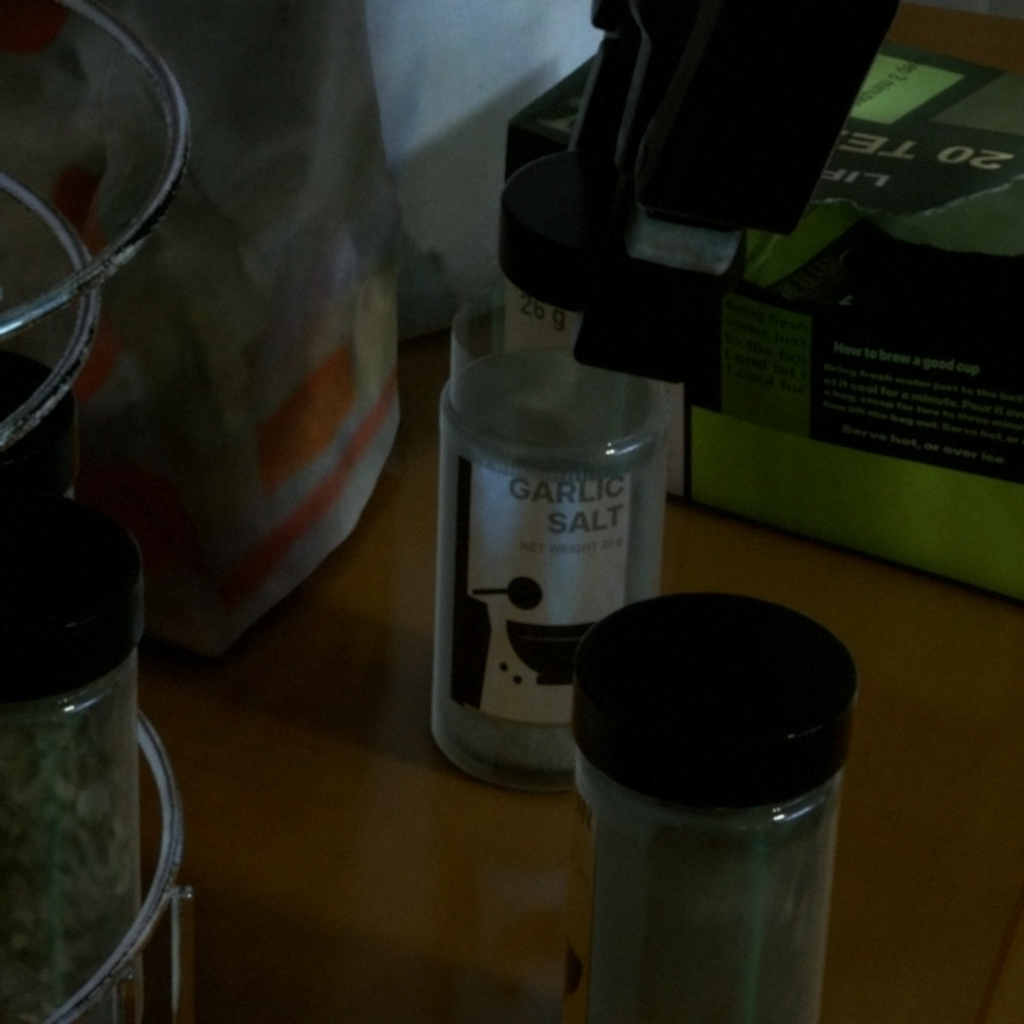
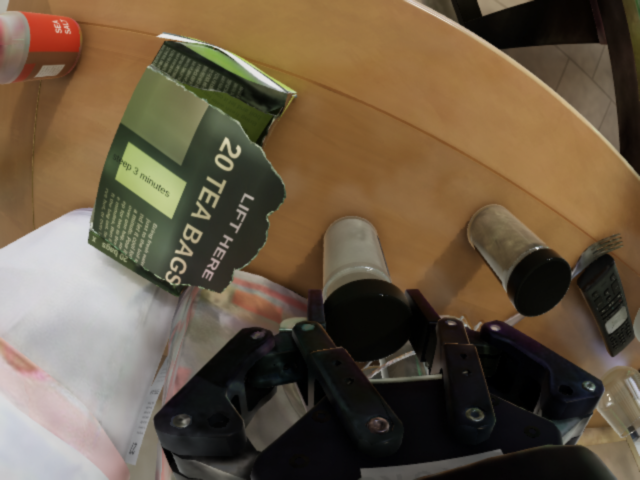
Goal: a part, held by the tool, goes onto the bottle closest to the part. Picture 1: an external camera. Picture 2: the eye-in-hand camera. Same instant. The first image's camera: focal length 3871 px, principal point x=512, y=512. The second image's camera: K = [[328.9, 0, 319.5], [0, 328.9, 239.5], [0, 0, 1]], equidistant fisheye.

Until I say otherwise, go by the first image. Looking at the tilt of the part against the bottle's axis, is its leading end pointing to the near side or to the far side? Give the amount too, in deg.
far side, 1 degree
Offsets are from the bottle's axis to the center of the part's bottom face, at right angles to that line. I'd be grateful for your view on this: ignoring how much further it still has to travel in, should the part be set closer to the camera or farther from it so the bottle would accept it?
closer
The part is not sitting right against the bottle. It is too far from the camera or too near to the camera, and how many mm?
Too far from the camera, by 1 mm.
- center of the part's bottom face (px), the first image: x=621, y=260
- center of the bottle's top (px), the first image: x=556, y=396
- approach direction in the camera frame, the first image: [-0.03, 0.86, 0.50]
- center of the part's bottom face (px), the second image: x=365, y=315
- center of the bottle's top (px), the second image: x=358, y=298
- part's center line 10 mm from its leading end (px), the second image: x=367, y=328
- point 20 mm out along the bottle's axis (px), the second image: x=361, y=320
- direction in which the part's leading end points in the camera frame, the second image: [-0.01, -0.46, 0.89]
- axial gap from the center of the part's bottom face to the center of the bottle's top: 28 mm
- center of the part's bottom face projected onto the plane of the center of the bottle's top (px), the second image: x=360, y=283
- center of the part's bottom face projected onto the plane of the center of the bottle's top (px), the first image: x=613, y=396
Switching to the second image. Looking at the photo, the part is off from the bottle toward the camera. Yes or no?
Yes
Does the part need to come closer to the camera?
No.
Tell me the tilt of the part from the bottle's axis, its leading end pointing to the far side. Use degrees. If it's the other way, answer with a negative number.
0
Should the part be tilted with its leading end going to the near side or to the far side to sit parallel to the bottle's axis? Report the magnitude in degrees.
0 degrees
